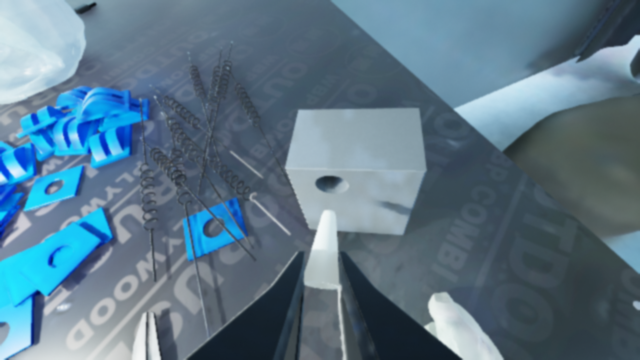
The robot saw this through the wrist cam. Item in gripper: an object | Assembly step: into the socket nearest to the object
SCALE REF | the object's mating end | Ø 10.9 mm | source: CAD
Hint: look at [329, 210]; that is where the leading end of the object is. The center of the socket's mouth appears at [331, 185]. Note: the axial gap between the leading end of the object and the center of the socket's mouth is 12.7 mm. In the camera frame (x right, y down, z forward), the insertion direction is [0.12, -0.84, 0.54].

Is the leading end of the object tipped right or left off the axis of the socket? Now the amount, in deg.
0°

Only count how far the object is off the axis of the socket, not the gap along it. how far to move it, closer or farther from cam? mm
closer, 3 mm

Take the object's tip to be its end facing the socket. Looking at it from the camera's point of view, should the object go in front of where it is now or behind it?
front
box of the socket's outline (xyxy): [315, 175, 348, 193]
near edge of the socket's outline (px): [332, 175]
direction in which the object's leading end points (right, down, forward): [0.12, -0.85, 0.51]
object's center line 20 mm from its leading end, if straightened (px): [324, 252]
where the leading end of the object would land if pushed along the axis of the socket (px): [332, 187]
